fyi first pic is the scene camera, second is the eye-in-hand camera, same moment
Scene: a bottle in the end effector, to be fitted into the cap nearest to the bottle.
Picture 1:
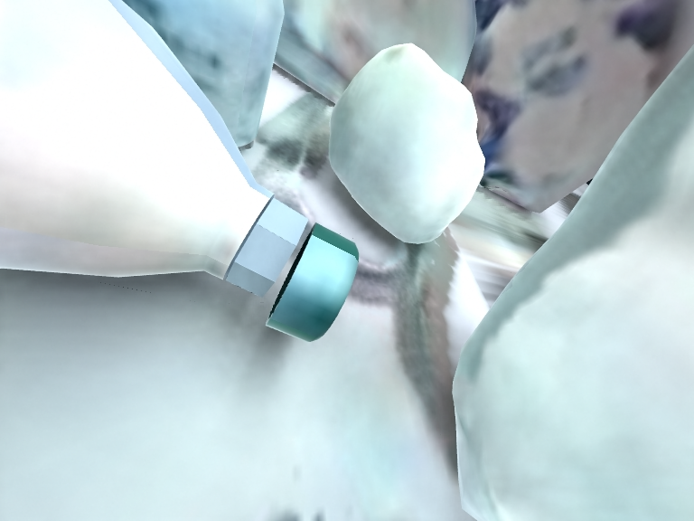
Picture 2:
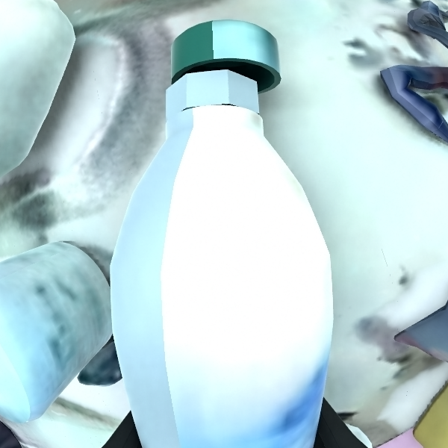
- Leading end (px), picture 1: (285, 255)
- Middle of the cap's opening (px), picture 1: (291, 272)
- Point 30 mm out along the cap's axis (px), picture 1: (192, 226)
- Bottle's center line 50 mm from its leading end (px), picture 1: (107, 158)
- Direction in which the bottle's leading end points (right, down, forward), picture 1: [0.82, 0.48, 0.31]
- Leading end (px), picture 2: (212, 91)
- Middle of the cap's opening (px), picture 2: (226, 81)
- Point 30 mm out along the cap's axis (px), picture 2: (230, 168)
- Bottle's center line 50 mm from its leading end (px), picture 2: (219, 246)
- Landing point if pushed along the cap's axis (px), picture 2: (212, 81)
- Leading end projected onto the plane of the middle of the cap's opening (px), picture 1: (296, 260)
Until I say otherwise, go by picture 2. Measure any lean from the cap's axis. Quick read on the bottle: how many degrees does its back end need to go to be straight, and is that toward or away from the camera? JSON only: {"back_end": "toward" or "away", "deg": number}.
{"back_end": "away", "deg": 6}
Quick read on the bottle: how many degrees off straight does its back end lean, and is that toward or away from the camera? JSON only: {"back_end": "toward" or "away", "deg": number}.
{"back_end": "toward", "deg": 6}
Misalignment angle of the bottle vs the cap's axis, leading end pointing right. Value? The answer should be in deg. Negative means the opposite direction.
0
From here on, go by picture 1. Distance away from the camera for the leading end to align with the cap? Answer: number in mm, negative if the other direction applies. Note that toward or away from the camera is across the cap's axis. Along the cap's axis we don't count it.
-1.9
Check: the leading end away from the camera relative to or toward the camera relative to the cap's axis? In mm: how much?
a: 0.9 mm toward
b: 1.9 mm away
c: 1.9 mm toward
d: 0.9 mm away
b
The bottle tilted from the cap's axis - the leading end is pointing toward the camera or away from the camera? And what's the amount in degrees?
Away, 6°
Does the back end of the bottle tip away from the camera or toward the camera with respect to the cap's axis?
Toward
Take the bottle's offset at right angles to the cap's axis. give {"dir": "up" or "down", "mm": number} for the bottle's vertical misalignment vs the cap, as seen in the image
{"dir": "up", "mm": 3.9}
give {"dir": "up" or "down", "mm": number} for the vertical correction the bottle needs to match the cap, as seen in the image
{"dir": "down", "mm": 3.9}
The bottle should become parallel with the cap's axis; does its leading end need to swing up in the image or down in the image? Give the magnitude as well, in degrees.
Up, 3°
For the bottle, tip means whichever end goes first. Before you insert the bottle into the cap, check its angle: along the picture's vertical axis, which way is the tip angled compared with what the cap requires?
Down
